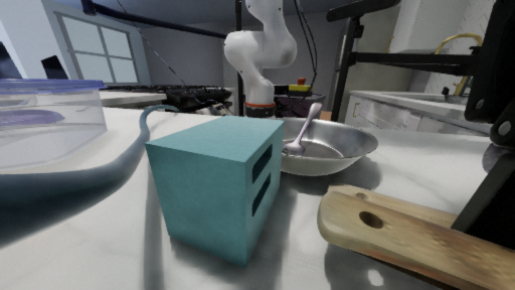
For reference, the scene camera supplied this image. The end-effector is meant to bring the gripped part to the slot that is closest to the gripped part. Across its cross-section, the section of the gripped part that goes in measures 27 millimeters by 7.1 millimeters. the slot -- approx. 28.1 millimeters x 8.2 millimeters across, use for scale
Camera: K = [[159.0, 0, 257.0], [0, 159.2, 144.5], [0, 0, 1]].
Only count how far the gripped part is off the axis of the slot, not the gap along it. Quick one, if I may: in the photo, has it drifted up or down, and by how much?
Down, 1.1 mm

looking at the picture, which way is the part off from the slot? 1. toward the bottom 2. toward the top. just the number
1

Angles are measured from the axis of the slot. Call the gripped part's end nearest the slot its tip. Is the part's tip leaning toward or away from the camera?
It's leaning away from the camera.

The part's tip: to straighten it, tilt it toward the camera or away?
Toward, by 4°.

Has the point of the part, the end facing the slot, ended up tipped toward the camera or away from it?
Away from it

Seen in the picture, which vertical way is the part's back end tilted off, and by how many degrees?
Down, 7°

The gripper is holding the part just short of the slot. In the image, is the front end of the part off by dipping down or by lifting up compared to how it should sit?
up
